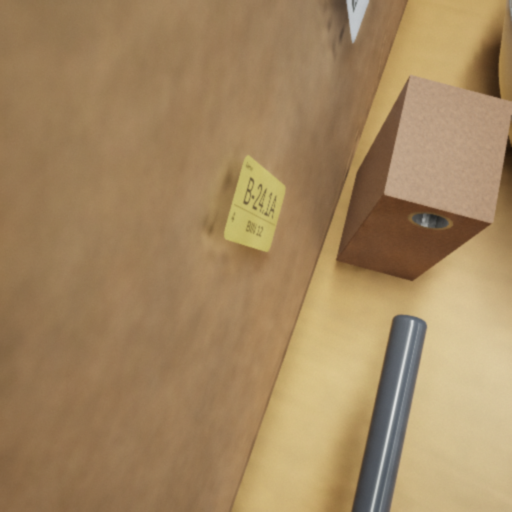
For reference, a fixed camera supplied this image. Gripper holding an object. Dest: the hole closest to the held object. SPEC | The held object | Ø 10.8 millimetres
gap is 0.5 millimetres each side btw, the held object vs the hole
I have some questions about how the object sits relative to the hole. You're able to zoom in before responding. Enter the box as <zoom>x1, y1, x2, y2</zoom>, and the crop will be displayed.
<zoom>222, 170, 512, 460</zoom>
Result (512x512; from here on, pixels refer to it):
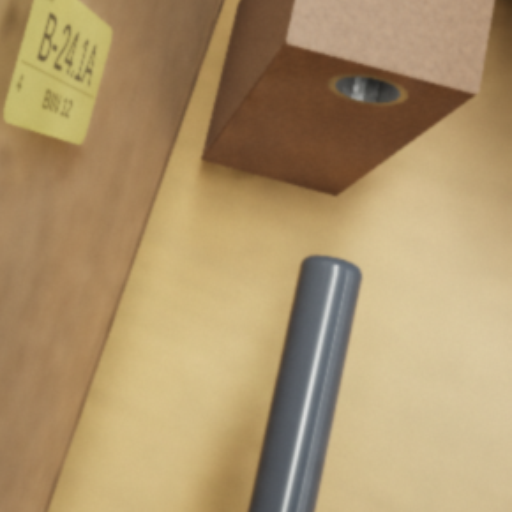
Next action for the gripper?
It's lined up and straight, so push it straight in.
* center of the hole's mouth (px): (367,90)
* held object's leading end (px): (333,261)
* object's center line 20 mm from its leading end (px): (310,371)
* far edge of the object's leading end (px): (332,266)
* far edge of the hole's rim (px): (365,101)
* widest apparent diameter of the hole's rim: 67 px
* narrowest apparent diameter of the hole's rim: 24 px
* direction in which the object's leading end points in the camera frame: [0.26, -0.94, 0.23]
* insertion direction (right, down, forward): [0.26, -0.93, 0.26]
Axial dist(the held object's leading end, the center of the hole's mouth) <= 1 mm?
no
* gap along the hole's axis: 33.5 mm
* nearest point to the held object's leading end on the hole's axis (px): (333,261)
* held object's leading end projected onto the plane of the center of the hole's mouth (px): (367,90)
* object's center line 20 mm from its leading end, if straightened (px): (311,370)
